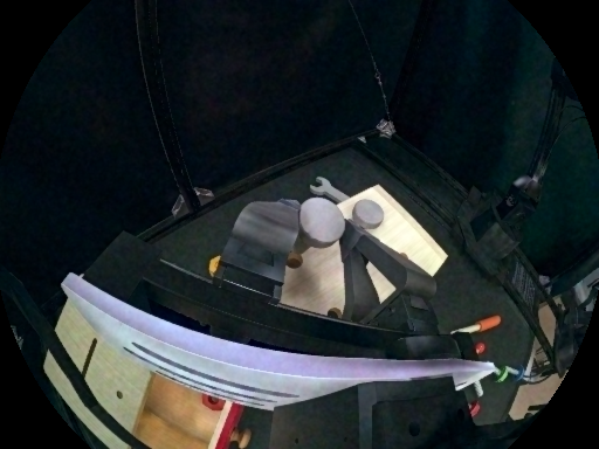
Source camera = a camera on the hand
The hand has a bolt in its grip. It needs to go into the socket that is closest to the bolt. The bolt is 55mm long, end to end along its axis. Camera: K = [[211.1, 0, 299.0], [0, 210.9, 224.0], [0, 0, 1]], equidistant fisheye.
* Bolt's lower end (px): (298, 246)
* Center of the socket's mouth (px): (293, 260)
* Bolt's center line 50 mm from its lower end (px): (320, 221)
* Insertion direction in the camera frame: [-0.11, 0.58, 0.81]
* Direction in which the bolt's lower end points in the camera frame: [-0.30, 0.42, 0.85]
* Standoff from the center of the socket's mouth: 6 mm
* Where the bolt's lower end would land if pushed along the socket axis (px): (297, 250)

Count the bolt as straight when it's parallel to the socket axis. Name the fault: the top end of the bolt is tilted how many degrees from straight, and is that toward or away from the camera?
7 degrees toward the camera

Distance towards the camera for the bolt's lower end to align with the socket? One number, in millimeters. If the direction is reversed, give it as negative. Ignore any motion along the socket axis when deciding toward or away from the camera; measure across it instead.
10

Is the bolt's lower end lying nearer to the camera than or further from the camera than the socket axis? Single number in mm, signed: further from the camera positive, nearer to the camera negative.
10

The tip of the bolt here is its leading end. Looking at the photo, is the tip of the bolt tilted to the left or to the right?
To the left.

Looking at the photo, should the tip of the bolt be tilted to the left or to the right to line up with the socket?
To the right.
